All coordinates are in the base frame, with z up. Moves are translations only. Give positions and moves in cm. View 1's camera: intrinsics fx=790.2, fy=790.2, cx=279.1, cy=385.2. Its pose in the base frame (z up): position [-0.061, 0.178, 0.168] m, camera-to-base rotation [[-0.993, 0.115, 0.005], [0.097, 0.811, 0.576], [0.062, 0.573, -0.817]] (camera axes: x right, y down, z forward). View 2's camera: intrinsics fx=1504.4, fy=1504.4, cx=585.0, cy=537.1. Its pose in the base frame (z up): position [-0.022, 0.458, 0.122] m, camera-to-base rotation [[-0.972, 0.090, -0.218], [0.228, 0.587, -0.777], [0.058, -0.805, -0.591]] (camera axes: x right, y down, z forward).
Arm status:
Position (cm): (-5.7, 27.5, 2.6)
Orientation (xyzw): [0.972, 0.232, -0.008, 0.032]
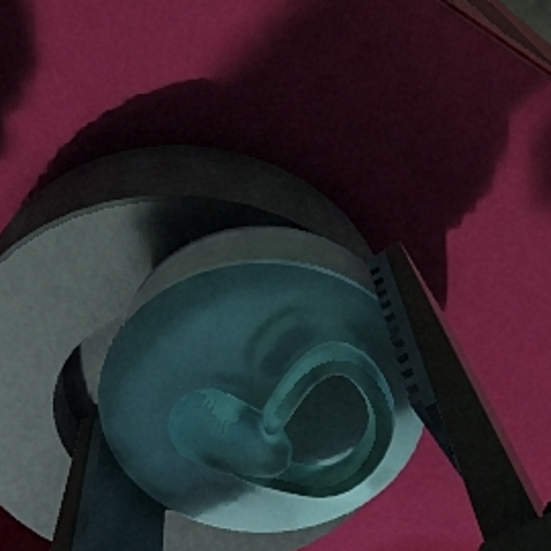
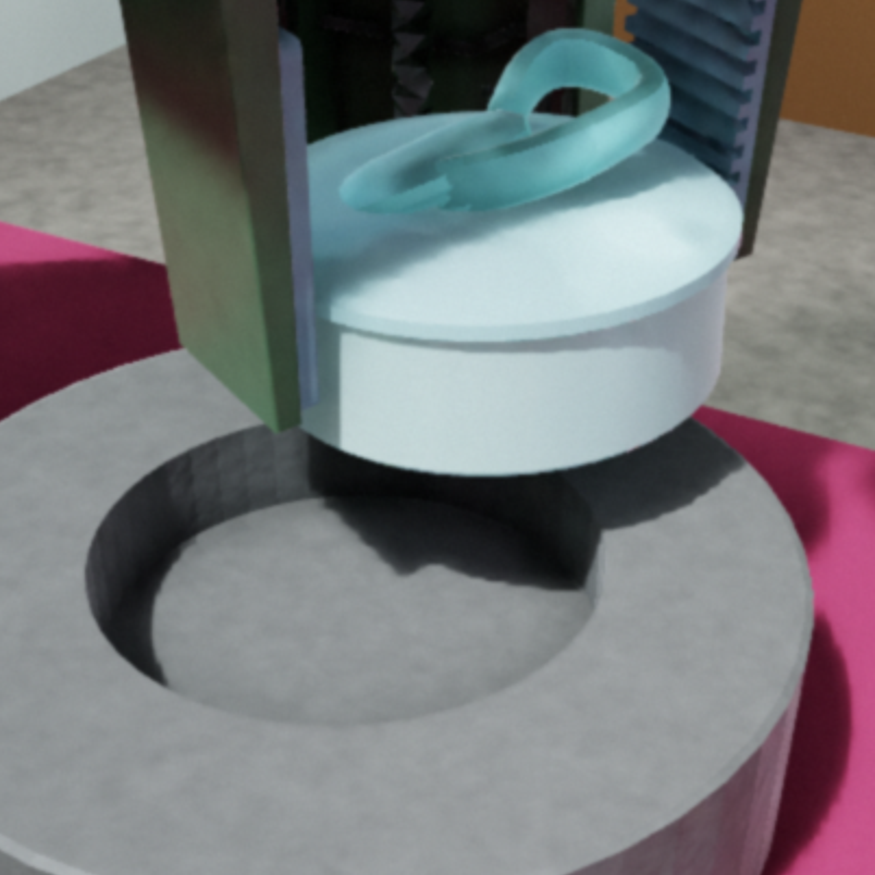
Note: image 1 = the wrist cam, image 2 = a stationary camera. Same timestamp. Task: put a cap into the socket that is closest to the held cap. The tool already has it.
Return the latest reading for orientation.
[0.972, 0.232, -0.008, 0.032]

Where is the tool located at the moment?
(-5.7, 27.5, 2.6)

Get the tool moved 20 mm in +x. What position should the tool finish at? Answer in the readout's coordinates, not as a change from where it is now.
(-3.7, 27.5, 2.6)

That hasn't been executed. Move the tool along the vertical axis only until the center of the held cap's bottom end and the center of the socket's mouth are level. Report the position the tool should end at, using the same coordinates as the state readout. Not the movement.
(-5.7, 27.5, 1.3)
